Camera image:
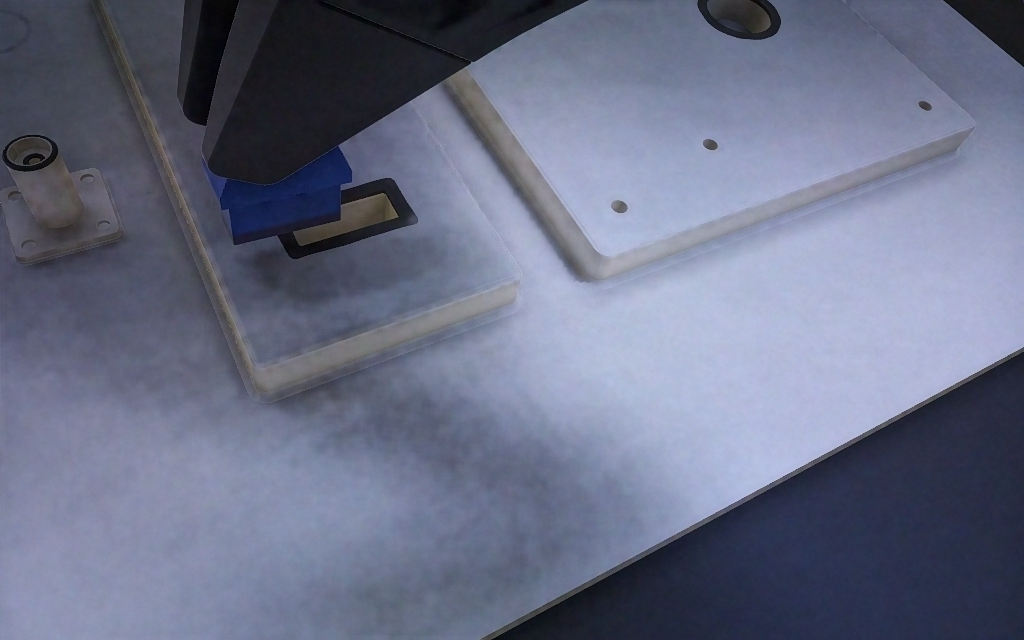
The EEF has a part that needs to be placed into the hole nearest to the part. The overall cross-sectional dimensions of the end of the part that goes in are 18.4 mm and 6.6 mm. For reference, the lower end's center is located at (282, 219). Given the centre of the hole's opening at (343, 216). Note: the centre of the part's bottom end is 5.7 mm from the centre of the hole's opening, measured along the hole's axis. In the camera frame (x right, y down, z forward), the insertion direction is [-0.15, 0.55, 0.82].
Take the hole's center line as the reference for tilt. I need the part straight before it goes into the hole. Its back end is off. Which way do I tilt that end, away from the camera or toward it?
Toward the camera.
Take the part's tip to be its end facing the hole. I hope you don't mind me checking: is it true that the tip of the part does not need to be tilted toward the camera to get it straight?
Yes
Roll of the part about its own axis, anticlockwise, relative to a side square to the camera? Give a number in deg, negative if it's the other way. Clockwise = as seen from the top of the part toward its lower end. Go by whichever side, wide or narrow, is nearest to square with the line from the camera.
16
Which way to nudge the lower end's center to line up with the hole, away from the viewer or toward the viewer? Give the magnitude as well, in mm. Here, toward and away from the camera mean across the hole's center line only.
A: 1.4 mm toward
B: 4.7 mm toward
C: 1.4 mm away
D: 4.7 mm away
D
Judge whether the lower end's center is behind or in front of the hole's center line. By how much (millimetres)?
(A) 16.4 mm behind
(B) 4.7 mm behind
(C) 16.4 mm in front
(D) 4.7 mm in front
D
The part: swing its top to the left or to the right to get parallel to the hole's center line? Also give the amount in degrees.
3° left
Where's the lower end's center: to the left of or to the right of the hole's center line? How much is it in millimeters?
10.5 mm left
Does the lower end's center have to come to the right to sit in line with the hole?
yes
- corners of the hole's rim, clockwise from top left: (284, 216), (384, 188), (400, 216), (299, 247)
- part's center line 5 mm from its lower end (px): (280, 197)
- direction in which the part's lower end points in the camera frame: [-0.17, 0.63, 0.75]
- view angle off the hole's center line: 41°
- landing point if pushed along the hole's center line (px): (285, 240)
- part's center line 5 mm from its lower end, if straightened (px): (279, 199)
